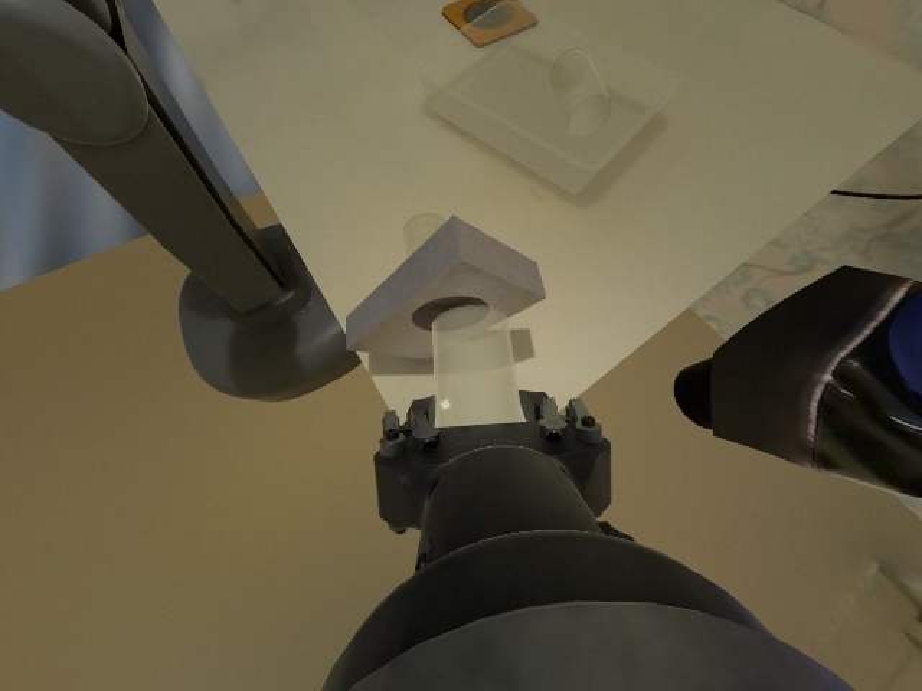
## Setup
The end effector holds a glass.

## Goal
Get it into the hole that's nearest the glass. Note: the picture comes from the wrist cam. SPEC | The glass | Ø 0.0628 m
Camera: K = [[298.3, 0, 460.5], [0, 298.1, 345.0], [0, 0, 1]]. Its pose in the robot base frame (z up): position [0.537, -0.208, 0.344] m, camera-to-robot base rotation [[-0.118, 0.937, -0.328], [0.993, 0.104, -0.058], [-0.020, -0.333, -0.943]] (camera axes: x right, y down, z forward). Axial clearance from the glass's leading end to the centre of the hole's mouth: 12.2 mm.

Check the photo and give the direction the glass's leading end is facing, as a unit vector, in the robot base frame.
[-0.98, -0.19, -0.07]

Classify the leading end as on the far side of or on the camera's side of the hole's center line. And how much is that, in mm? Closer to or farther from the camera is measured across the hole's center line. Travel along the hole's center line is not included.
Hard to tell from this view: probably between 5.0 mm to the camera's side and 8.0 mm to the far side. I'd look again from closer, or from another side.

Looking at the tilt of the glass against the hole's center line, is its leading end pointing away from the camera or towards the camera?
Away

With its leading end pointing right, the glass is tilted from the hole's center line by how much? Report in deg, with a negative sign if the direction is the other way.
+4

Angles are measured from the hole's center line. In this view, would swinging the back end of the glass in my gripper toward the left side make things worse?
Yes

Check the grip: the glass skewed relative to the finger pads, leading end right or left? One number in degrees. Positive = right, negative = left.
-1

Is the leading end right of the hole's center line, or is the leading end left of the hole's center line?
Right

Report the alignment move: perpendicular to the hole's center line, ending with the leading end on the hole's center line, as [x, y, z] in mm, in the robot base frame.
[3.8, -13.9, -3.5]
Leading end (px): (469, 324)
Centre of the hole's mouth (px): (450, 315)
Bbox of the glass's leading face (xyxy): [431, 304, 507, 340]
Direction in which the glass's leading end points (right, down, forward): [-0.07, -0.92, 0.39]
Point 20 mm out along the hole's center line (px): (454, 337)
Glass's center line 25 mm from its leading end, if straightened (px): (474, 353)
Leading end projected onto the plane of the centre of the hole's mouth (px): (467, 311)
